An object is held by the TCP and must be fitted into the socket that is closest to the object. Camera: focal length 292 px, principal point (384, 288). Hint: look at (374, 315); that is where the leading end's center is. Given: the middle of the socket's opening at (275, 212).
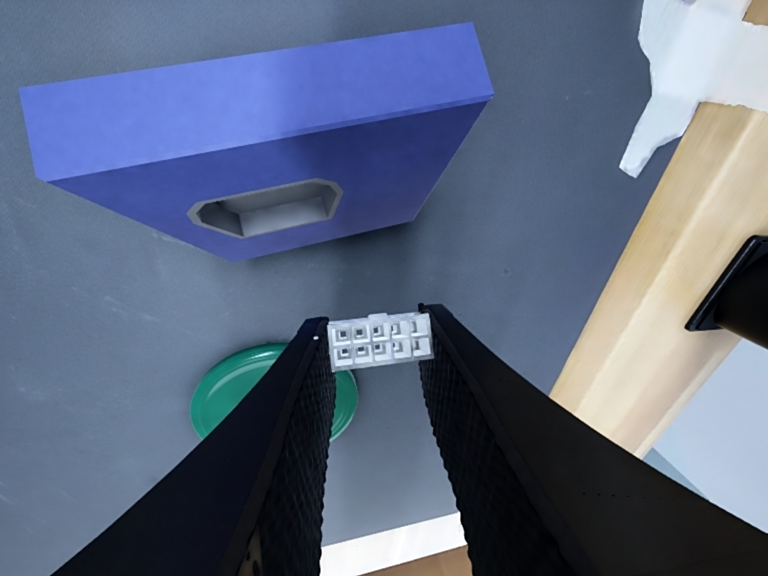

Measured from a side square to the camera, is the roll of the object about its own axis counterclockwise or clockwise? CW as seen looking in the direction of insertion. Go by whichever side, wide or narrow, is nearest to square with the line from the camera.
clockwise
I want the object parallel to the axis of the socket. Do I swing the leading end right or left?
left
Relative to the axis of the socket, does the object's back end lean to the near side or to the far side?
near side
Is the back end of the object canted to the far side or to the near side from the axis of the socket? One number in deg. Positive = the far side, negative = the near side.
-2
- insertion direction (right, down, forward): [-0.26, -0.96, 0.06]
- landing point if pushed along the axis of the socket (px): (343, 196)
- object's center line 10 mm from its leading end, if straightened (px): (384, 353)
